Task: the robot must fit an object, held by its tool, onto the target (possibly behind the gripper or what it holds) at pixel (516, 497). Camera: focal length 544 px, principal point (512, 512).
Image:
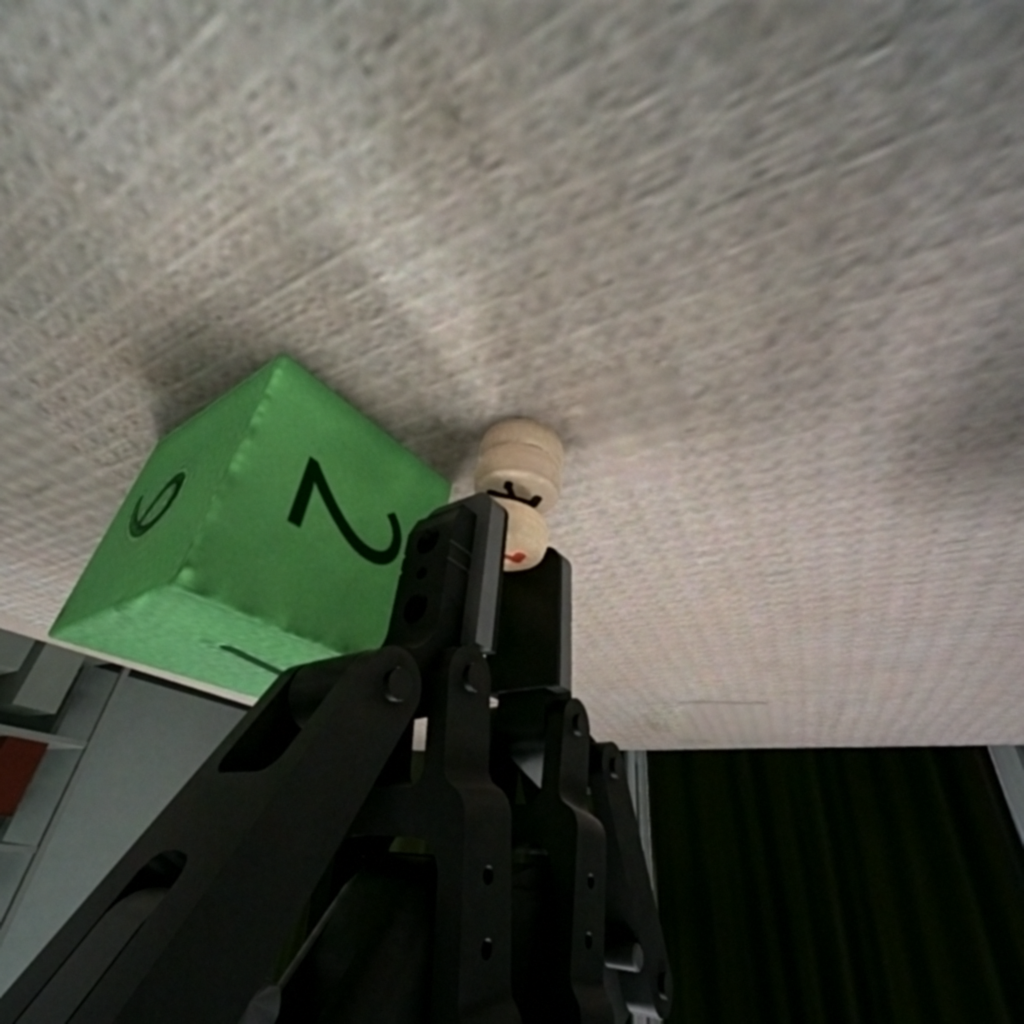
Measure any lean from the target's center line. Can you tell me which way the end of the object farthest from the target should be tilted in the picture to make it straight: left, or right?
Right
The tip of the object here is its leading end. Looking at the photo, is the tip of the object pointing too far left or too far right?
It's pointing too far right.
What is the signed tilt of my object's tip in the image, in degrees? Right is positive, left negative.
3°
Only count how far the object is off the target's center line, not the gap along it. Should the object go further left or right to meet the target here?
right
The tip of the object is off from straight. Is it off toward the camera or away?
toward
